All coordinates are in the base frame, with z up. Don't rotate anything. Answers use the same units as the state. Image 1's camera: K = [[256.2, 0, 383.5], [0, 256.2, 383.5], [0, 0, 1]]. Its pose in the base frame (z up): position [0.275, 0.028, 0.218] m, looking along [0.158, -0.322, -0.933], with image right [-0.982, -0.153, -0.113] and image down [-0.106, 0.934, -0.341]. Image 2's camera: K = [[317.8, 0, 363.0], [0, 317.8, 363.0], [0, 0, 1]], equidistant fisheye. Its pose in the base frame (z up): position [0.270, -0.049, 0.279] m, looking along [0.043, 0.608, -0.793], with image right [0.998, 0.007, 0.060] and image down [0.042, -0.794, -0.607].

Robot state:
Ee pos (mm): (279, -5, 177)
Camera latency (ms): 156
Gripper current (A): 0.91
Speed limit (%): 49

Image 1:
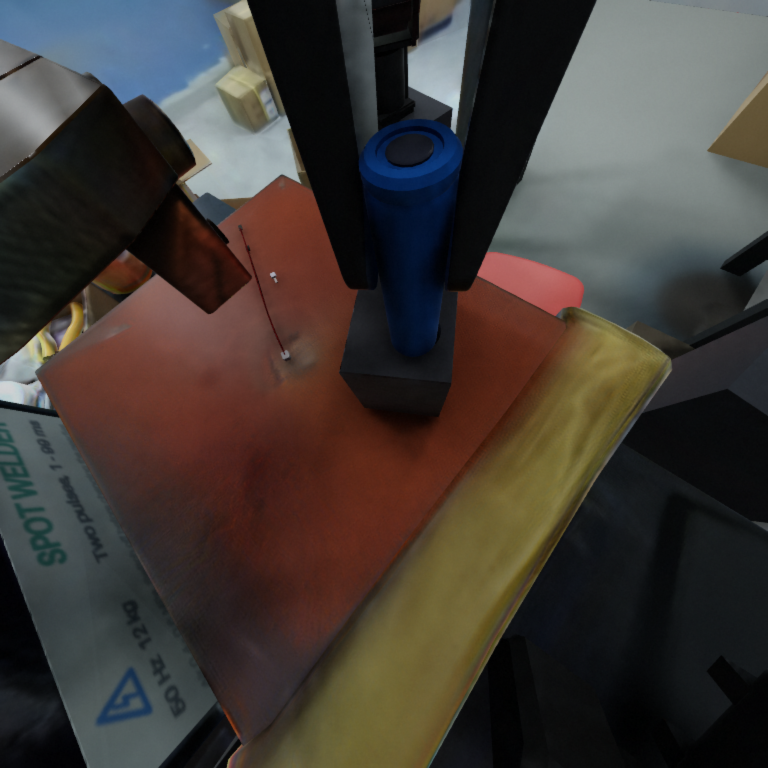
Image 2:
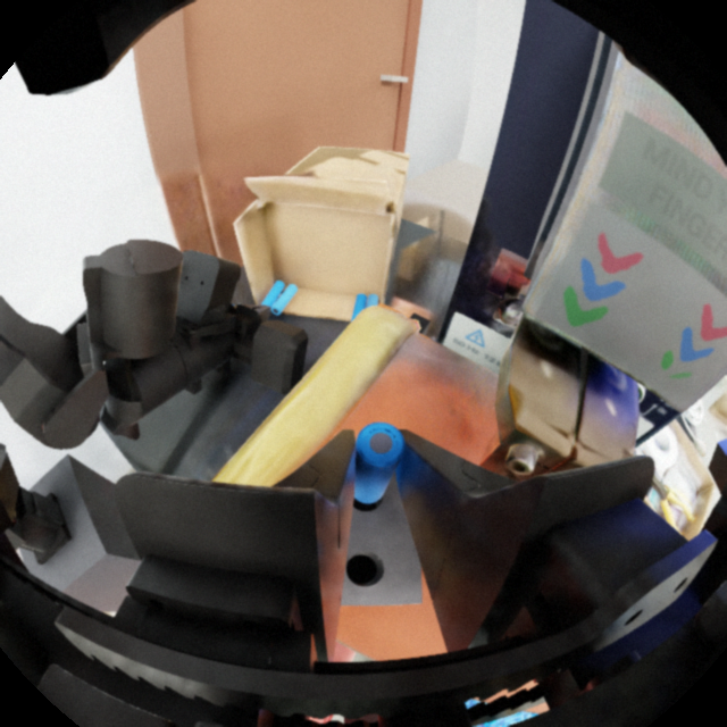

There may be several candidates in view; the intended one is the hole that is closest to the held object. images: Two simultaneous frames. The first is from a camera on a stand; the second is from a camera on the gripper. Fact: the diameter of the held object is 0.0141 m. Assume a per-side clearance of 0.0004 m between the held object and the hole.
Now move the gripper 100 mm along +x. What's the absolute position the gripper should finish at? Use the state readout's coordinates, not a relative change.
(379, -5, 177)

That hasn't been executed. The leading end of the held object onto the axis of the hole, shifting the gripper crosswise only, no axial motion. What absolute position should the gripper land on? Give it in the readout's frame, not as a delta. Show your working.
Now at (279, -5, 177)
Move by (-1, -3, 0)
x: 279 - 1 = 278
y: -5 - 3 = -8
z: 177 + 0 = 177
So: (278, -8, 177)
